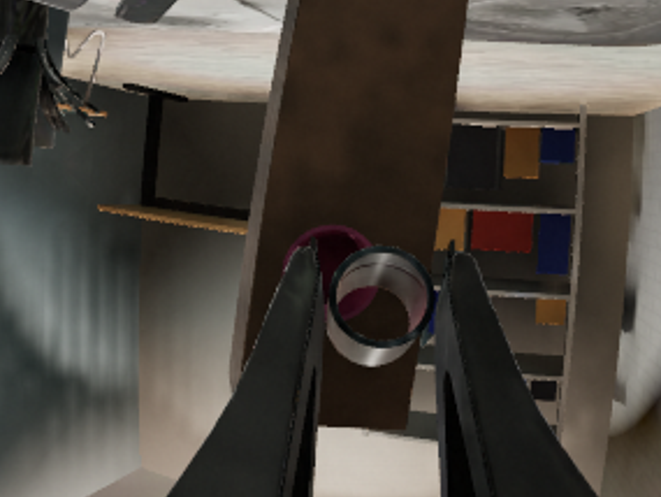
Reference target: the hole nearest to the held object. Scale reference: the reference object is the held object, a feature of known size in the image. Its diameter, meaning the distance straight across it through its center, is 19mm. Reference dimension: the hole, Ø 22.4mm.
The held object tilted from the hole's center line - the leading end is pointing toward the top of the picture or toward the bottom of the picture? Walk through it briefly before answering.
Leading end at x=371, y=322
20 mm back along its center line: x=380, y=301
If it were straight, that would be at x=398, y=348
The difference has a component of 45.5 px toward the top of the picture
At about 5.14 px/mm, that's 45.5 / 5.14 = 8.9 mm
Its back end leans asin(8.9 / 20) = 26° that way, so its leading end points toward the bottom of the picture
=> Down
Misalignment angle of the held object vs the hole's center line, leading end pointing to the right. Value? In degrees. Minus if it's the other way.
8
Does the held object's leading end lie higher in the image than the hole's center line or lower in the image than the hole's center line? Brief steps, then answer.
Leading end at x=371, y=322, hole at x=332, y=274
Gap along the axis ≈ 25.9 mm
Pushed straight in, it lands at x=344, y=298
Its miss has a component of 24.1 px toward the bottom of the picture
Scale that way ≈ 3.87 px/mm
Offset = 24.1 / 3.87 = 6.2 mm
=> Lower
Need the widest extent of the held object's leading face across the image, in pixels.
90 px
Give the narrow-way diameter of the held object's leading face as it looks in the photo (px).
85 px
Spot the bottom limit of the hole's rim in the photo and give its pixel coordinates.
x=332, y=317
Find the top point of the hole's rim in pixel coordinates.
x=331, y=230
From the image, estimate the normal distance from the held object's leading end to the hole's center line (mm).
7.0 mm
